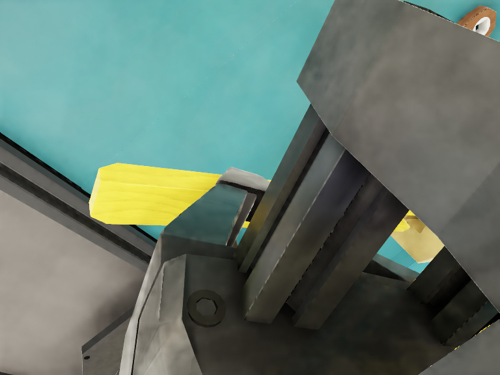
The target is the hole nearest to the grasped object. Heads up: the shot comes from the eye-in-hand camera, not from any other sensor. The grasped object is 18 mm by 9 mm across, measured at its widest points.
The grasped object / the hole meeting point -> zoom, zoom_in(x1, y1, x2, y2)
zoom_in(370, 170, 490, 290)
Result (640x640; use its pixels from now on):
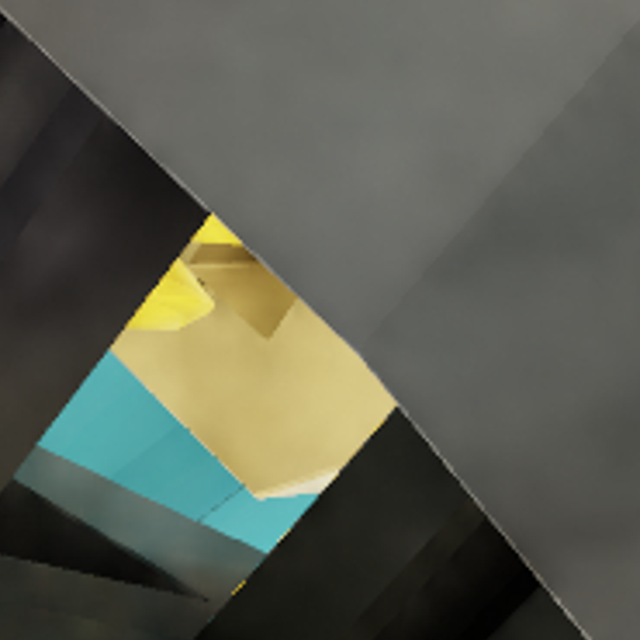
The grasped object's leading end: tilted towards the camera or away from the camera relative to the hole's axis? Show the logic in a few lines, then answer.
Leading end at (238, 238)
10 mm back along its center line: (177, 234)
If it were straight, that would be at (170, 239)
The difference has a component of 6.9 px towards the camera
At about 8.62 px/mm, that's 6.9 / 8.62 = 0.8 mm
Its back end leans asin(0.8 / 10) = 5° that way, so its leading end points away from the camera
Answer: Away
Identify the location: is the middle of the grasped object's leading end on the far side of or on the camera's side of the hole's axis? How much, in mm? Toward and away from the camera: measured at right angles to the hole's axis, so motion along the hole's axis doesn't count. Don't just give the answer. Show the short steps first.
Leading end at (238, 238), hole at (277, 224)
Gap along the axis ≈ 17.3 mm
Pushed straight in, it lands at (349, 237)
Its miss has a component of 71.9 px towards the camera
Scale that way ≈ 8.49 px/mm
Offset = 71.9 / 8.49 = 8.5 mm
Answer: Camera's side, 8.5 mm
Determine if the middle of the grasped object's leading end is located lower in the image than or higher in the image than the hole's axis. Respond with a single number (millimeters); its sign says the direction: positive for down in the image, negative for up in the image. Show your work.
Leading end at (238, 238), hole at (277, 224)
Gap along the axis ≈ 17.3 mm
Pushed straight in, it lands at (349, 237)
Its miss has a component of 13.5 px down in the image
Scale that way ≈ 9.57 px/mm
Offset = 13.5 / 9.57 = 1.4 mm
Answer: +1.4
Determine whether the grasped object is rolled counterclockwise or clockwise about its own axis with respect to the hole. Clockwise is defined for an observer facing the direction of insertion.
Clockwise
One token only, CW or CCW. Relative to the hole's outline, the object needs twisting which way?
CCW
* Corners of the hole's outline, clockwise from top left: (286, 106), (376, 178), (267, 341), (186, 266)
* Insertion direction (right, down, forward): [0.87, 0.02, 0.48]
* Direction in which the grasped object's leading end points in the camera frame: [0.83, 0.08, 0.55]
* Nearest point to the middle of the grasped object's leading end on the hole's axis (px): (167, 225)
